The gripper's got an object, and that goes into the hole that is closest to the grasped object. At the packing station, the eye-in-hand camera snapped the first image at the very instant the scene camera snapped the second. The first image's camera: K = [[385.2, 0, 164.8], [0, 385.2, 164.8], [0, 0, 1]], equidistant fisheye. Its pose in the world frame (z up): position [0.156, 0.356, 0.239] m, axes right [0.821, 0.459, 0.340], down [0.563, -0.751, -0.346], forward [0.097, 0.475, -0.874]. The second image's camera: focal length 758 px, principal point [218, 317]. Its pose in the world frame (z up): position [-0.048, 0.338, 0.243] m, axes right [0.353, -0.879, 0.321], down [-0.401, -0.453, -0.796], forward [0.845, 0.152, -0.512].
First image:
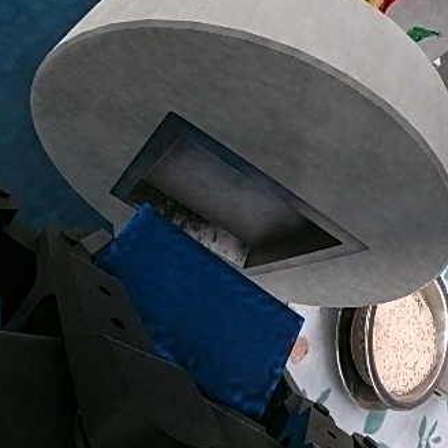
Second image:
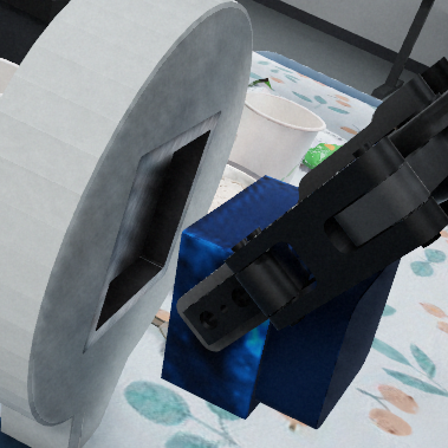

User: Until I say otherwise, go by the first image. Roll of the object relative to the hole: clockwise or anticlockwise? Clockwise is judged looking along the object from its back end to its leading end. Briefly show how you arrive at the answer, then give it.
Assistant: Across its leading end, its midline runs from [121, 238] to [255, 334]
Matched to the hole, that would run from [123, 235] to [250, 335]
So it's rolled about 6° anticlockwise
So: anticlockwise
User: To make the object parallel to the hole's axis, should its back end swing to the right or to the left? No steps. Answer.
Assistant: right
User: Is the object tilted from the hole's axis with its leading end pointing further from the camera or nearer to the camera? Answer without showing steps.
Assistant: further
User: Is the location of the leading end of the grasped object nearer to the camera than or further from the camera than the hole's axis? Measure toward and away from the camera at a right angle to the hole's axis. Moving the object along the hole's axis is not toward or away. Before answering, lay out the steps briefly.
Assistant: The first image: leading end at [190, 289], hole at [221, 218]
The second image: leading end at [214, 274], hole at [155, 226]
Let g be the gap along the axis, d the offset away from the first image's camera, and s the offset to the right in the first image
s ≈ 0.3 mm
In the first image it looks 28.7 mm out along the axis: 0.91 g + 0.42 d = 28.7
In the second image it looks 6.6 mm across the axis (down is positive): 0.69 d - 0.73 s = 6.6
Solving: g = 27.0 mm, d = 9.9 mm
So: further
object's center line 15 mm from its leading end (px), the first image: [169, 322]
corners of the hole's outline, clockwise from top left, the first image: [181, 133], [344, 243], [244, 269], [124, 196]
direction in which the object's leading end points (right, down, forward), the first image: [0.51, -0.62, 0.60]
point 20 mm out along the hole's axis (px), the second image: [202, 249]
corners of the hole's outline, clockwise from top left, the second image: [143, 170], [211, 128], [163, 267], [94, 332]
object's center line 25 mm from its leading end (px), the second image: [272, 299]
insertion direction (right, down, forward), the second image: [-0.89, -0.44, 0.12]
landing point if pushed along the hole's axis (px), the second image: [152, 244]
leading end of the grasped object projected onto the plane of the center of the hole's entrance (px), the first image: [217, 228]
